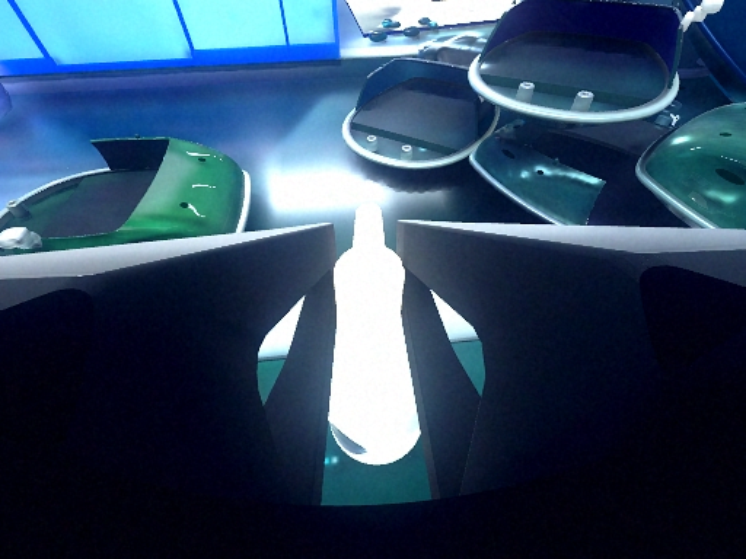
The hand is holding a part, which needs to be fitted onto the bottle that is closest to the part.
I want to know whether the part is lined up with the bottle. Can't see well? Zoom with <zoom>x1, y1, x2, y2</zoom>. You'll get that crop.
<zoom>200, 160, 490, 450</zoom>
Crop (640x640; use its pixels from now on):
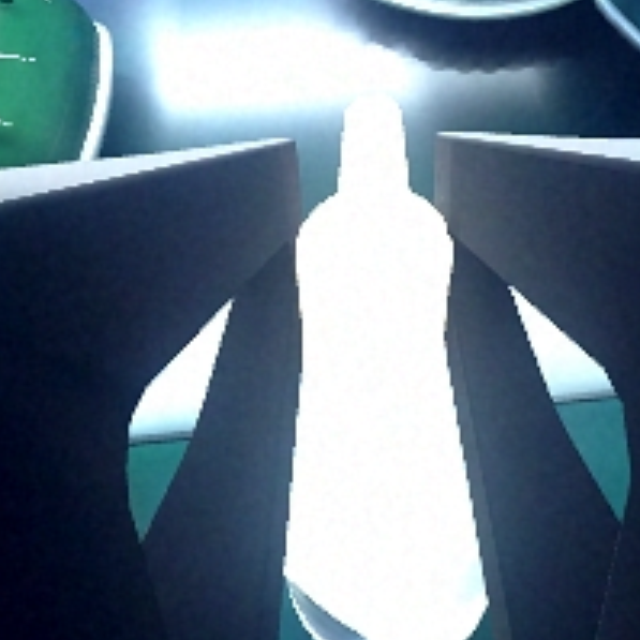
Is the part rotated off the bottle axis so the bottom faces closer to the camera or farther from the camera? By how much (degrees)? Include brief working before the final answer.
If it were straight, the part would be seen about 33° from end-on
It's seen about 34° from end-on
Its top leans 34 - 33 = 1° farther from the camera, so its bottom points closer to the camera
So: 1° closer
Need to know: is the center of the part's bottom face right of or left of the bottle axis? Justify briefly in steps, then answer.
Bottom at (374, 342), bottle at (397, 413)
Gap along the axis ≈ 25.5 mm
Pushed straight on, it lands at (377, 437)
Its miss has a component of 19.9 px left
Scale that way ≈ 6.68 px/mm
Offset = 19.9 / 6.68 = 3.0 mm
So: left
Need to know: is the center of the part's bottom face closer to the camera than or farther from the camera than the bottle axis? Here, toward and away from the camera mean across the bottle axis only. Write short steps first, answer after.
Bottom at (374, 342), bottle at (397, 413)
Gap along the axis ≈ 25.5 mm
Pushed straight on, it lands at (377, 437)
Its miss has a component of 23.9 px closer to the camera
Scale that way ≈ 6.08 px/mm
Offset = 23.9 / 6.08 = 3.9 mm
So: closer
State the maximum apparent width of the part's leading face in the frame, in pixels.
140
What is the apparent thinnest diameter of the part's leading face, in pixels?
116
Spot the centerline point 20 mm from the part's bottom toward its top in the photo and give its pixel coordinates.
(369, 231)
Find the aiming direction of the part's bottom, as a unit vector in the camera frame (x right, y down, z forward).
[0.02, 0.64, 0.76]
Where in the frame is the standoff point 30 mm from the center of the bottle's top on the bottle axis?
(399, 294)
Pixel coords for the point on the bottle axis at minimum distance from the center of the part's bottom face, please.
(398, 315)
